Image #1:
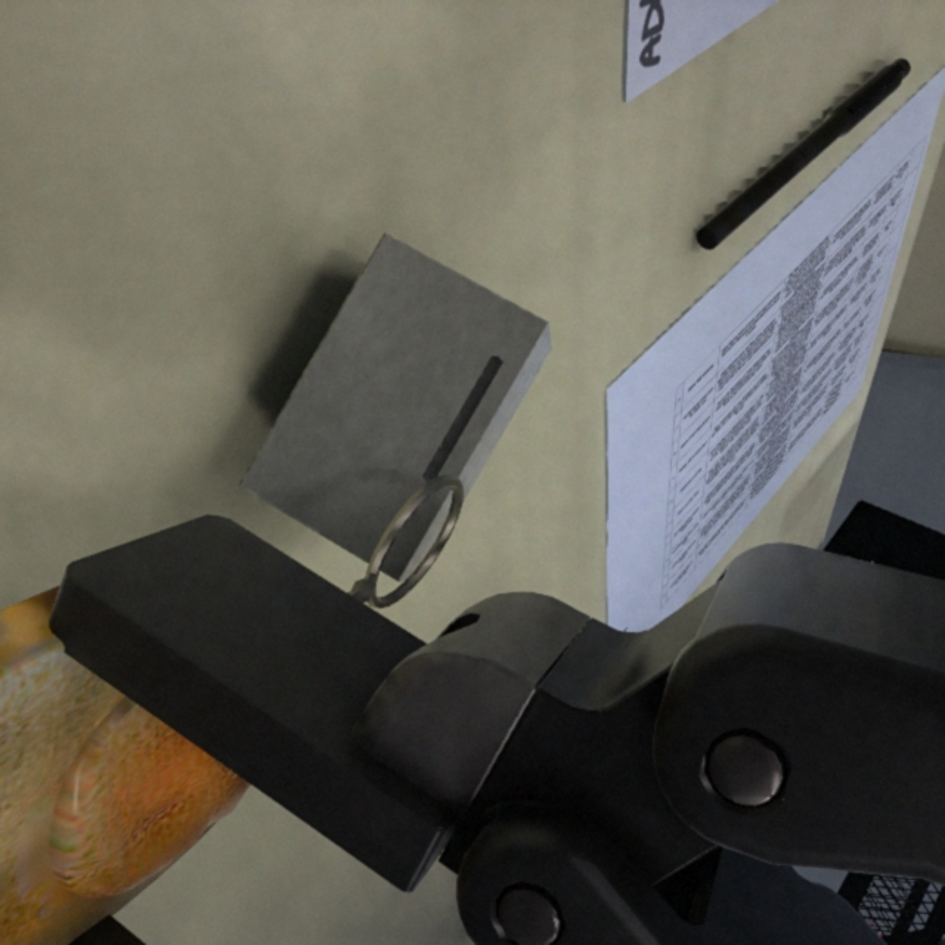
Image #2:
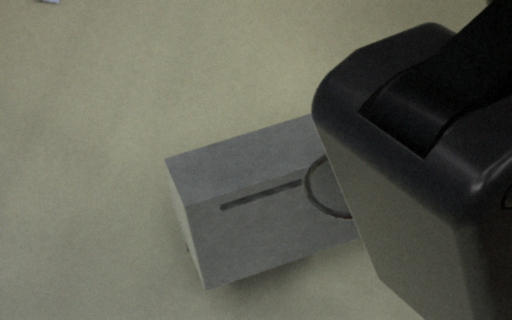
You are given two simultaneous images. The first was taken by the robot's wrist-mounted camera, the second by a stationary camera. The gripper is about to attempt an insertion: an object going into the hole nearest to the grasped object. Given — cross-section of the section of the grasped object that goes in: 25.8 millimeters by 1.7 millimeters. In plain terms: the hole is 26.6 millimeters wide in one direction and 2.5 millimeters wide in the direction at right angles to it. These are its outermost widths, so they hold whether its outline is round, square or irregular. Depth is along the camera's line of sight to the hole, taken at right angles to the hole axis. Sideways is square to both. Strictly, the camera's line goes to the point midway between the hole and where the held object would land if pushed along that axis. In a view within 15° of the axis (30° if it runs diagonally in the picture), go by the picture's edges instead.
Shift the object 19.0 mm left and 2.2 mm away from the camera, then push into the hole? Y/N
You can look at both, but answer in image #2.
No. Swing the object's rear end 18° left and 18° toward the camera, pivoting on its leading end. Then make that move, and slide it straight in.
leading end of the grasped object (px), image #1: [452, 523]
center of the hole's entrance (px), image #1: [462, 419]
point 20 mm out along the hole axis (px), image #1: [448, 404]
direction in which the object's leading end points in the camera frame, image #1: [0.45, -0.19, 0.87]
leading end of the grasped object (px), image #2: [316, 160]
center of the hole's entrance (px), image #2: [262, 194]
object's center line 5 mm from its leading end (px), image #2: [328, 169]
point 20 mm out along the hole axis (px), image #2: [285, 235]
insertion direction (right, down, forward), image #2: [-0.32, -0.53, 0.79]
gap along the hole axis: 2.7 mm
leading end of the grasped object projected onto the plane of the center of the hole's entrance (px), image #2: [313, 155]
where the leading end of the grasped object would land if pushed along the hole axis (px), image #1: [453, 523]
